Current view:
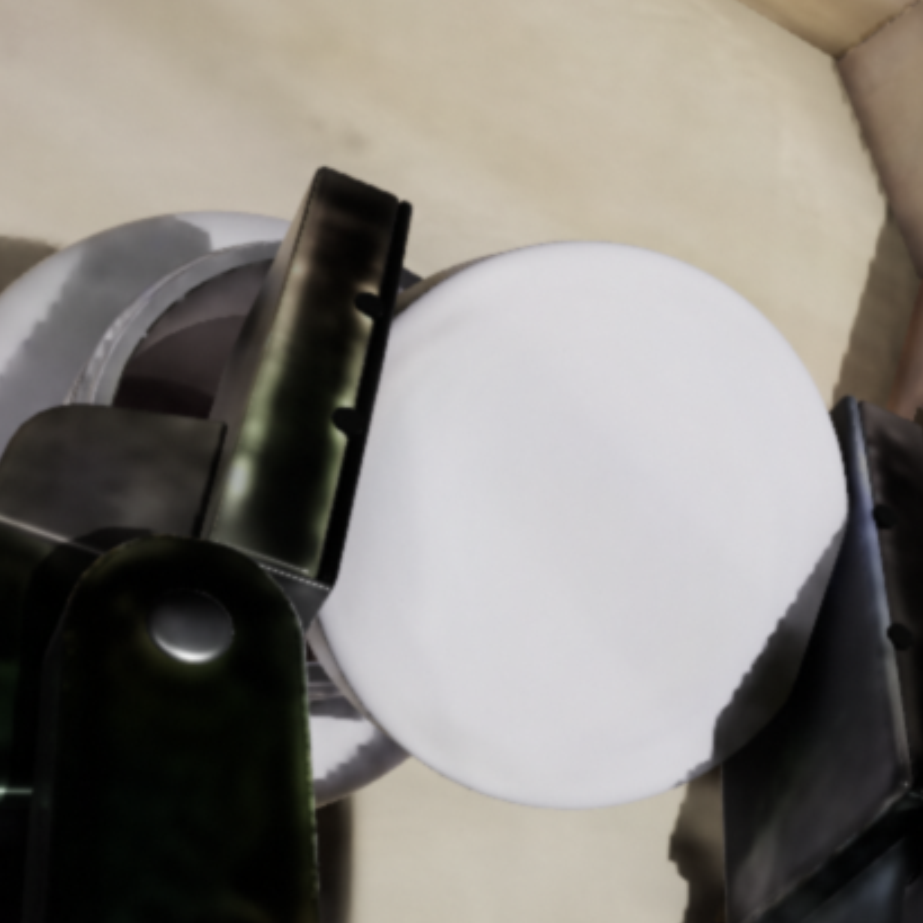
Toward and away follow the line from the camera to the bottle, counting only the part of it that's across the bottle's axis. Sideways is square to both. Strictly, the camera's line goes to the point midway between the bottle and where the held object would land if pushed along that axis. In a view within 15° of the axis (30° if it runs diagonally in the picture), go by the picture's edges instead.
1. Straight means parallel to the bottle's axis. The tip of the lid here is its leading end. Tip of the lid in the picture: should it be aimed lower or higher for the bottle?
lower

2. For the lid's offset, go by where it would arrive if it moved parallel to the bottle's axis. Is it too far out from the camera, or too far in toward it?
Too far out from the camera, 11.6 mm.

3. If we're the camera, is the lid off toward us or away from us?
away from us

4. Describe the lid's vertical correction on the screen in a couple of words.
Move it up

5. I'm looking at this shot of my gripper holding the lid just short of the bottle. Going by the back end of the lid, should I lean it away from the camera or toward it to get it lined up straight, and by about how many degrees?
Away from the camera, 12°

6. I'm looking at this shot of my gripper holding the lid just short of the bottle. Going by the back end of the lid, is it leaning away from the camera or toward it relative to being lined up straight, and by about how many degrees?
Toward the camera, 12°

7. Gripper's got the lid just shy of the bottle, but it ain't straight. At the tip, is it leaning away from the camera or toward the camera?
Away
